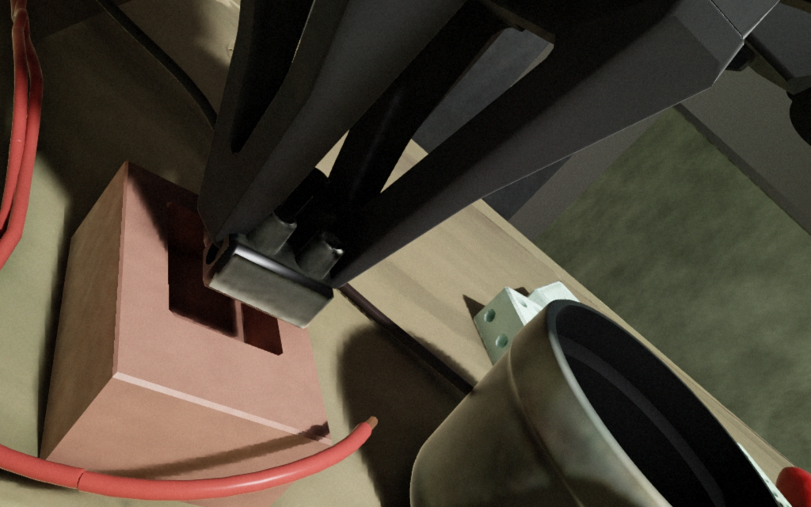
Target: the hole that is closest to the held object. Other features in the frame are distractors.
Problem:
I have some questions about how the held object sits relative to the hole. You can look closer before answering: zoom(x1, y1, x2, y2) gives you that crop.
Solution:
zoom(80, 140, 340, 400)
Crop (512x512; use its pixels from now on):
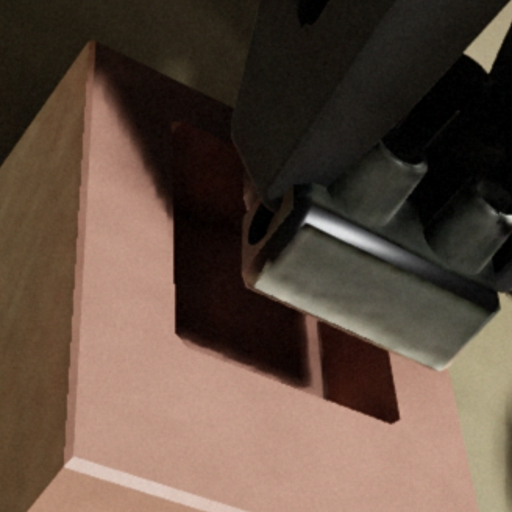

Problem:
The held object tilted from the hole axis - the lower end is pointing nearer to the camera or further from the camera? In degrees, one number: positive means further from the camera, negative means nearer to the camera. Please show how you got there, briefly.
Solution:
Lower end at (336, 229)
10 mm back along its center line: (397, 155)
If it were straight, that would be at (398, 155)
The difference has a component of 0.6 px nearer to the camera
At about 4.63 px/mm, that's 0.6 / 4.63 = 0.1 mm
Its rear end leans asin(0.1 / 10) = 1° that way, so its lower end points further from the camera
=> 1

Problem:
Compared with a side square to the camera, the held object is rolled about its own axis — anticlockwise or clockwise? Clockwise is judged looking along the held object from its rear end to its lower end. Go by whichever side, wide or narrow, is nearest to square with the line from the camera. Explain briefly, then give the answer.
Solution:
Across its lower end, its midline runs from (237, 180) to (428, 273)
Square to the camera, that would run from (247, 158) to (424, 298)
So it's rolled about 24° anticlockwise
=> anticlockwise

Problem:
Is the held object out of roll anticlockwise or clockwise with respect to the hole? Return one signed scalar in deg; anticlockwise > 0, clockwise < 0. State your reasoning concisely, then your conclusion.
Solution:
Across its lower end, its midline runs from (237, 180) to (428, 273)
Matched to the hole, that would run from (237, 184) to (427, 269)
So it's rolled about 4° clockwise
=> -4

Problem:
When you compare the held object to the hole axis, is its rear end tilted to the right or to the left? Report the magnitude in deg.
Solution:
0°

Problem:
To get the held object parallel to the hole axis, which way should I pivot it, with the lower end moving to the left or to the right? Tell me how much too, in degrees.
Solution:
0°
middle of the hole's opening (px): (281, 265)
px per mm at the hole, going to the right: 10.6
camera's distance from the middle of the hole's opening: 14.7 cm
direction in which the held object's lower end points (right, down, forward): [-0.63, 0.68, 0.37]
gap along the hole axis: 6.9 mm
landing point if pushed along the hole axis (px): (295, 278)
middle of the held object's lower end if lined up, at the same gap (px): (322, 216)
